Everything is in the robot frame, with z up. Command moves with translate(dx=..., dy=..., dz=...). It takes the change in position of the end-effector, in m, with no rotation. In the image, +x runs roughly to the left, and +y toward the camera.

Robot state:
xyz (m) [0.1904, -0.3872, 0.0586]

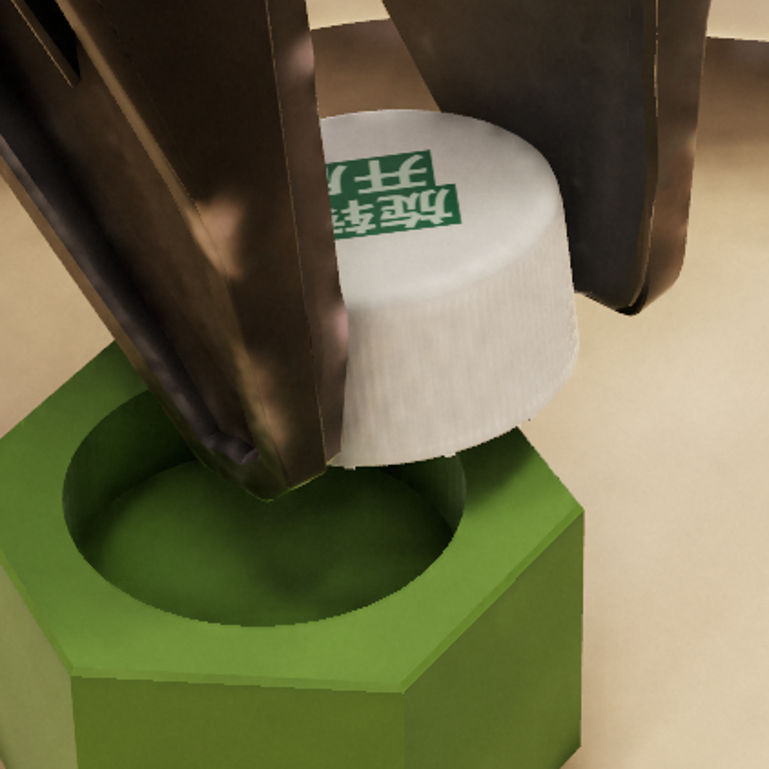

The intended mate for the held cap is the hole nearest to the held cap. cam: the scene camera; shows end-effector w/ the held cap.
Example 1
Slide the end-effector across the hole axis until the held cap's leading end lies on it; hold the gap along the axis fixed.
translate(dx=0.0095, dy=0.0095, dz=0.0000)
